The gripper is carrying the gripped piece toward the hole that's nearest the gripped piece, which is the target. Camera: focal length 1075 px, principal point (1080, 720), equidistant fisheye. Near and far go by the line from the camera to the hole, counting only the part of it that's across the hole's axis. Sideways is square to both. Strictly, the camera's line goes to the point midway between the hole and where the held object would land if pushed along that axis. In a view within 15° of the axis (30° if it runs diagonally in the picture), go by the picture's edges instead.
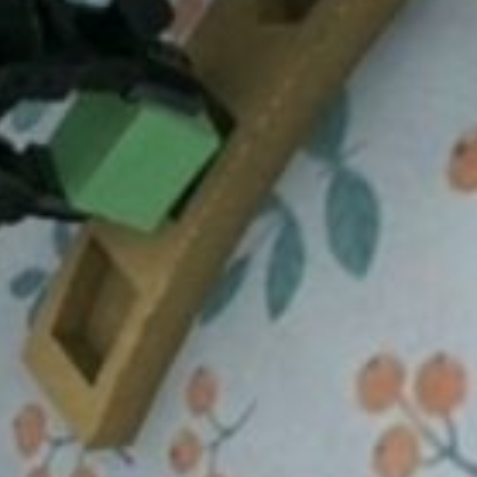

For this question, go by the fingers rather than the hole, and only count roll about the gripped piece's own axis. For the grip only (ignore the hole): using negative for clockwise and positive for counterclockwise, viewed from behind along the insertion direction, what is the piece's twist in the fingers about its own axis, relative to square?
7°
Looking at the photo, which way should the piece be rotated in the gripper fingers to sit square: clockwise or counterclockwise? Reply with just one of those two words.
clockwise
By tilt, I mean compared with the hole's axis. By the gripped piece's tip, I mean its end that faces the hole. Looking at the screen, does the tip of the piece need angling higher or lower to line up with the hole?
Higher
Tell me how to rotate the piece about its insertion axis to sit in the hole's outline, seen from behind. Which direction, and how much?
Counterclockwise, 6 degrees
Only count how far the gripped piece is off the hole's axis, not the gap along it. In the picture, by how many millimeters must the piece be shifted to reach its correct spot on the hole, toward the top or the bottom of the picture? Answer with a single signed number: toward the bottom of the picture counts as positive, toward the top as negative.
-4.2 mm
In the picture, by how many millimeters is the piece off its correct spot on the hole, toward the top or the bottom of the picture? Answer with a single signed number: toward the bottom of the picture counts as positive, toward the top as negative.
+4.2 mm
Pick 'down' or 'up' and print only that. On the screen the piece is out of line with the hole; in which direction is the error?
down
